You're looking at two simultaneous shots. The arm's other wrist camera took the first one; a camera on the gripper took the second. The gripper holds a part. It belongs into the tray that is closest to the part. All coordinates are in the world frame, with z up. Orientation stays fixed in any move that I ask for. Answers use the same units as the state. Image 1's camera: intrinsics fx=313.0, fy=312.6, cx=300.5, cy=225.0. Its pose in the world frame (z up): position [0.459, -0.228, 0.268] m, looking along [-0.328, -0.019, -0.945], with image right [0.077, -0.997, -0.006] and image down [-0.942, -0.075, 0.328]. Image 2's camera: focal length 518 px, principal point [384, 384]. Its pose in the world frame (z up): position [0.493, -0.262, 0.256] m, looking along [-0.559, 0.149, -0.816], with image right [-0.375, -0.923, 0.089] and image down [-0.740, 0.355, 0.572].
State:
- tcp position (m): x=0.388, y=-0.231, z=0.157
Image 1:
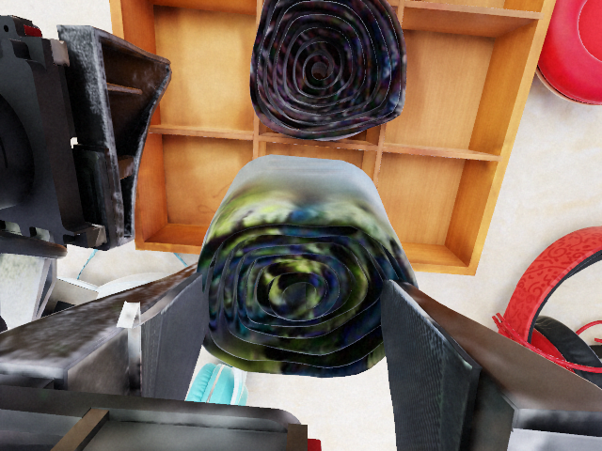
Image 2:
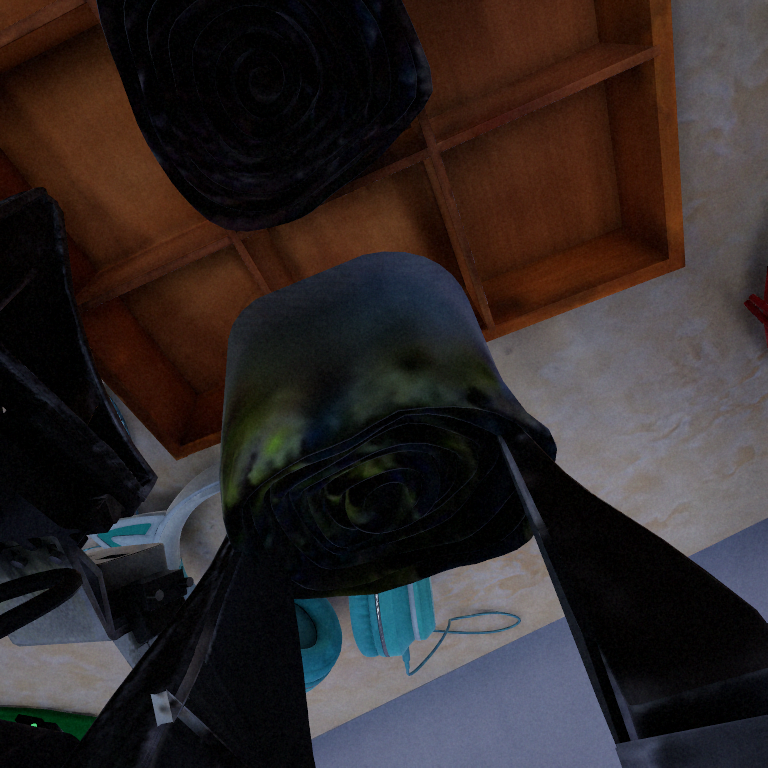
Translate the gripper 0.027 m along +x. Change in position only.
x=0.027, y=0.000, z=0.000
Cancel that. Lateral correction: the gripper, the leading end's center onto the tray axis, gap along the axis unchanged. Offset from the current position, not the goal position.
x=-0.002, y=-0.007, z=0.000
